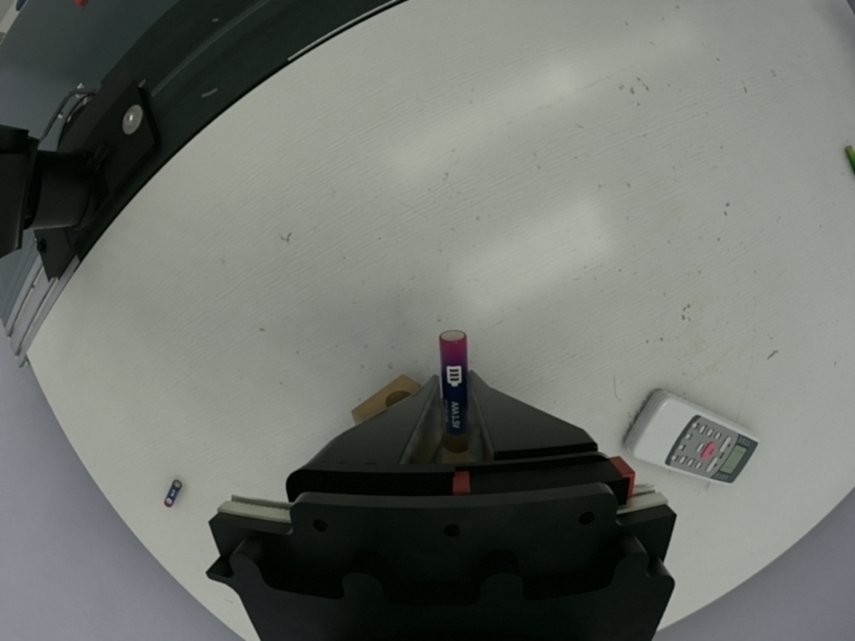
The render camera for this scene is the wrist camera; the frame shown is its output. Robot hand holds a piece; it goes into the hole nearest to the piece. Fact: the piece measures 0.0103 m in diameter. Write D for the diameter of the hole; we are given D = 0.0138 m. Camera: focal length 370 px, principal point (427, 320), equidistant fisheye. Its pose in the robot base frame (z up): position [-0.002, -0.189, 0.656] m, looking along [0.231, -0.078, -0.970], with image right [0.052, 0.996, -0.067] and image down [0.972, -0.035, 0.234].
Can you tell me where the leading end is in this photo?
(457, 430)
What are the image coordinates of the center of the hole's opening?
(457, 439)
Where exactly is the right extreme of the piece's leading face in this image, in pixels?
(469, 430)
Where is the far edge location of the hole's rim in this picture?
(457, 427)
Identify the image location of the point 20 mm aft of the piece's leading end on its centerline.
(455, 391)
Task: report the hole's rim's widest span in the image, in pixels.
33 px
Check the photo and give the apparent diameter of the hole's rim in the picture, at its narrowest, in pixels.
26 px
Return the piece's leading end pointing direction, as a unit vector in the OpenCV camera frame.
[0.08, 0.91, 0.41]
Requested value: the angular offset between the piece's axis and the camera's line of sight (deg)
49°
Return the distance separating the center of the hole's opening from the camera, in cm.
15.8 cm
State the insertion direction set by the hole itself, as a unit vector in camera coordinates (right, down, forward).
[0.07, 0.82, 0.56]
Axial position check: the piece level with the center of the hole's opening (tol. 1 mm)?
no
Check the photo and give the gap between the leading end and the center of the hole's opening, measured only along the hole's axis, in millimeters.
4 mm
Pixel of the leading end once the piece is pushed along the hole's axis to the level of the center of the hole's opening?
(457, 436)
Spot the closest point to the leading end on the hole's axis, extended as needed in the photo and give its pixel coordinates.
(457, 433)
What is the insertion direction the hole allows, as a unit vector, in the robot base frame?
[0.93, 0.00, -0.36]
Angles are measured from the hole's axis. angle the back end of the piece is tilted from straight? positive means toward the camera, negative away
-10°
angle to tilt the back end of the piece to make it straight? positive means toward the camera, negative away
+10°
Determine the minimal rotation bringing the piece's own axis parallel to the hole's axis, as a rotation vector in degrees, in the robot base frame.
[0, 10, -1]
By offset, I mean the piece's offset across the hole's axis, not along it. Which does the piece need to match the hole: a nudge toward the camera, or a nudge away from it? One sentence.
It needs a nudge toward the camera.
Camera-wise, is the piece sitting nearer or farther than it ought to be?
farther
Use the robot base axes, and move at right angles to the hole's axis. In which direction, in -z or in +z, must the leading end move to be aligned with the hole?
+z
